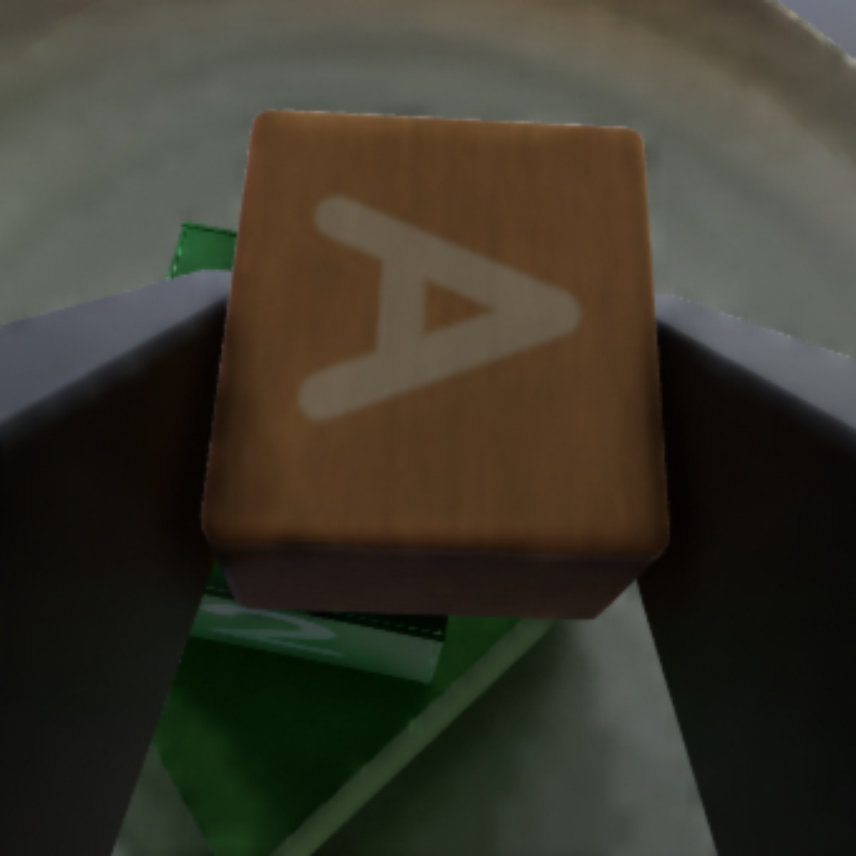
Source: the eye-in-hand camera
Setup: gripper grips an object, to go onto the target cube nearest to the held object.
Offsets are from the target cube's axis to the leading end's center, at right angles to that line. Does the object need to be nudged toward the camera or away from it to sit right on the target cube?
Away from it
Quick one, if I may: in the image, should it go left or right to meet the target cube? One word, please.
left
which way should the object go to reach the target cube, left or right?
left
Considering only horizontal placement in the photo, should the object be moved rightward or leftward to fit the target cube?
It should be moved leftward.
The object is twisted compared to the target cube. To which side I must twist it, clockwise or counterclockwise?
Clockwise
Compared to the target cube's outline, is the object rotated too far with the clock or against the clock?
against
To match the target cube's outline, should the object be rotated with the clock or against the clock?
with
